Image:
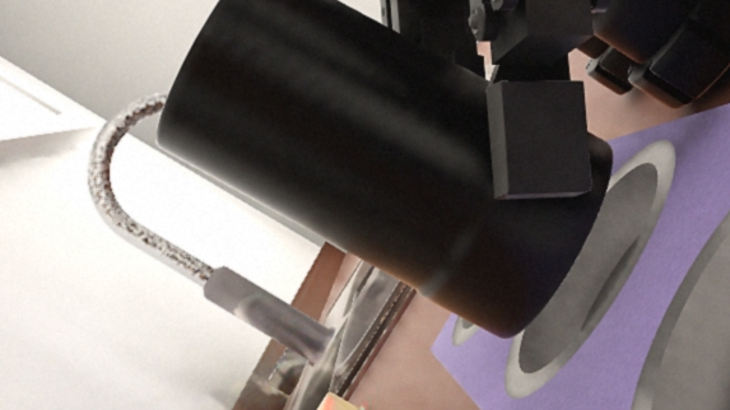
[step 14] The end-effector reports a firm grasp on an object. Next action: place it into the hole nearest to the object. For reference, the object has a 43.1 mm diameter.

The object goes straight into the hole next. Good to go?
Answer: No. Swing the object's back end 3° toward the top of the picture and 2° further from the camera, pivoting on its leading end. Shift the object 4 mm nearer to the camera. Then slide it straight in.
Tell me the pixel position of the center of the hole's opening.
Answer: (585, 266)
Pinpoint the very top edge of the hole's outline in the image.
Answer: (649, 162)
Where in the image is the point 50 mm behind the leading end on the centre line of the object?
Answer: (326, 116)
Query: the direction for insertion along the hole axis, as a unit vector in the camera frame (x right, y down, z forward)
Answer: [0.85, 0.53, 0.07]
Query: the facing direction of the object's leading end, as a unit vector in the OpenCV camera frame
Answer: [0.87, 0.48, 0.11]
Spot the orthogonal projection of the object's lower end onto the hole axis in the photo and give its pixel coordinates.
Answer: (555, 247)
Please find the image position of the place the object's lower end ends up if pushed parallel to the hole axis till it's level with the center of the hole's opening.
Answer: (583, 258)
